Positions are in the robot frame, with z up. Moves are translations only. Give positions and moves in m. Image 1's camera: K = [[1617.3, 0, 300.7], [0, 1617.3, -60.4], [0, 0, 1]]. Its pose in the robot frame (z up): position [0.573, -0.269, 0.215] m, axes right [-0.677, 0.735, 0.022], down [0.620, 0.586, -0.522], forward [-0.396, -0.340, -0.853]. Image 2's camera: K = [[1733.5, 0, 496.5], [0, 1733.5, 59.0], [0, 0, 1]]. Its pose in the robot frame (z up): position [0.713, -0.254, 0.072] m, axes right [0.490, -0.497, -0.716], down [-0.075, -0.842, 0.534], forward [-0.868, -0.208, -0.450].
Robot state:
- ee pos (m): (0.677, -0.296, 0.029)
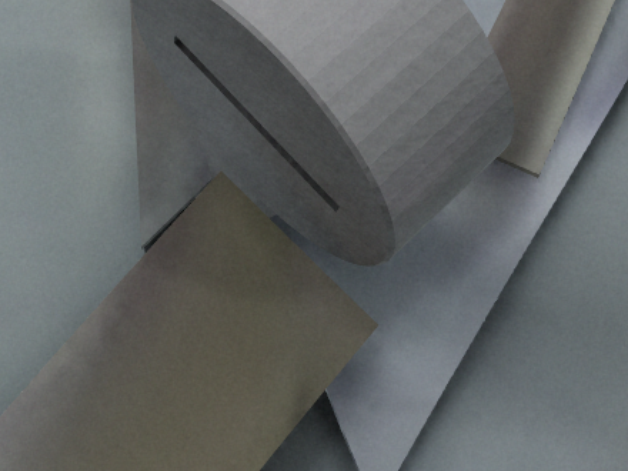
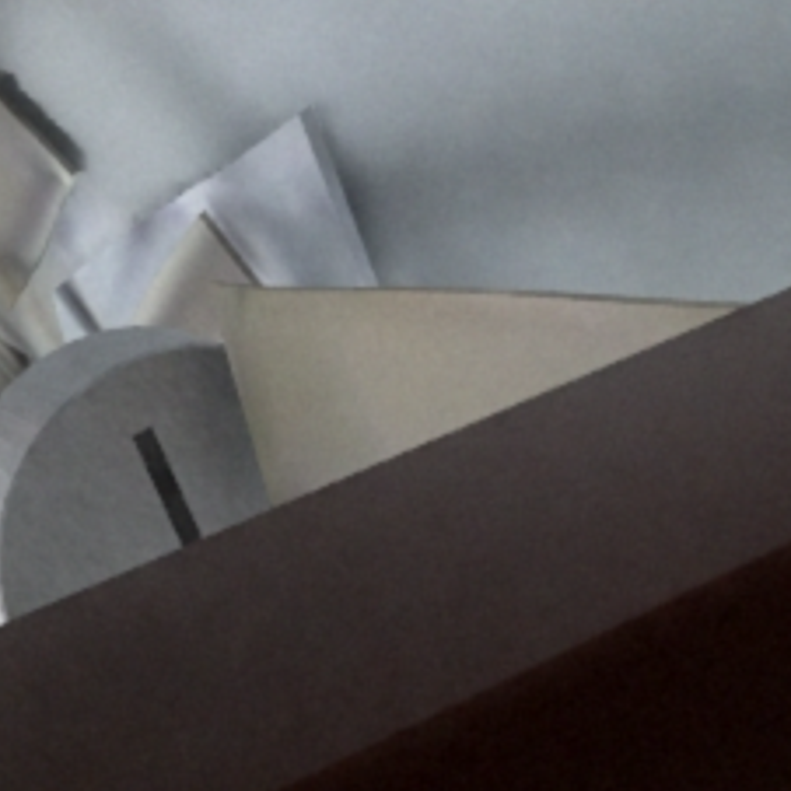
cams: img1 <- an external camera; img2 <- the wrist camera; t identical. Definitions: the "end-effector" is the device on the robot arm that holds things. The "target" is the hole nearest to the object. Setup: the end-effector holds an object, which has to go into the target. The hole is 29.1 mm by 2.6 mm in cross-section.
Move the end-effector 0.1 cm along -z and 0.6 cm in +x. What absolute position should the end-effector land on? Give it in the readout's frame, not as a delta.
(0.683, -0.296, 0.028)
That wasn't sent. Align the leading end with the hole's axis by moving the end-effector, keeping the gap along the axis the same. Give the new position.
(0.676, -0.307, 0.043)
